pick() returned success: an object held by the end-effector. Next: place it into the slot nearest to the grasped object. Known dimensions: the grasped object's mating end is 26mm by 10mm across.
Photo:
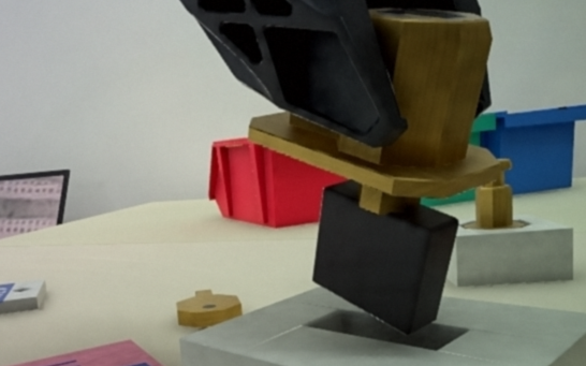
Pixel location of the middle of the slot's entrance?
[381, 327]
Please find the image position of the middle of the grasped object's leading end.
[370, 301]
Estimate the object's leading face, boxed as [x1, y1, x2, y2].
[308, 270, 438, 339]
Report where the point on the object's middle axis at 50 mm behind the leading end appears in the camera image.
[413, 56]
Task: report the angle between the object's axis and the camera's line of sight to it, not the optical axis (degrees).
60°
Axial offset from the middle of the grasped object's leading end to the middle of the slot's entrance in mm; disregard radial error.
5 mm
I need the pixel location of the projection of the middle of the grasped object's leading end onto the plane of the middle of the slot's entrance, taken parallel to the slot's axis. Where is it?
[371, 324]
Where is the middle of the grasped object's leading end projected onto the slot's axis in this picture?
[380, 303]
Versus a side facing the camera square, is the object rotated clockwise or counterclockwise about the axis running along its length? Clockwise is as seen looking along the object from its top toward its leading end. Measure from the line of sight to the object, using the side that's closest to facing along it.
clockwise
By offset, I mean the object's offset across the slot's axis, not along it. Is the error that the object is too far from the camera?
Yes
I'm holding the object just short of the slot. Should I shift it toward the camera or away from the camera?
I should shift it toward the camera.
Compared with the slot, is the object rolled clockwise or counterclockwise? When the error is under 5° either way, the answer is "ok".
clockwise
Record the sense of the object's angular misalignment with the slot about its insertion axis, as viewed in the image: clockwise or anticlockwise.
clockwise
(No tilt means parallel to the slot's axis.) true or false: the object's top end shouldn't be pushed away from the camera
false
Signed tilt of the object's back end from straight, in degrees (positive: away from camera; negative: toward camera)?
-16°
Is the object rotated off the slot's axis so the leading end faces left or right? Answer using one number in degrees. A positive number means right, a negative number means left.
-11
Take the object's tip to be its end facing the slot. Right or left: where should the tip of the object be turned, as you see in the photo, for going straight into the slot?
right
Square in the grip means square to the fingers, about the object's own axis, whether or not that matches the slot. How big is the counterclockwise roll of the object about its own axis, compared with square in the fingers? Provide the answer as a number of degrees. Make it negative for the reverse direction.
-1
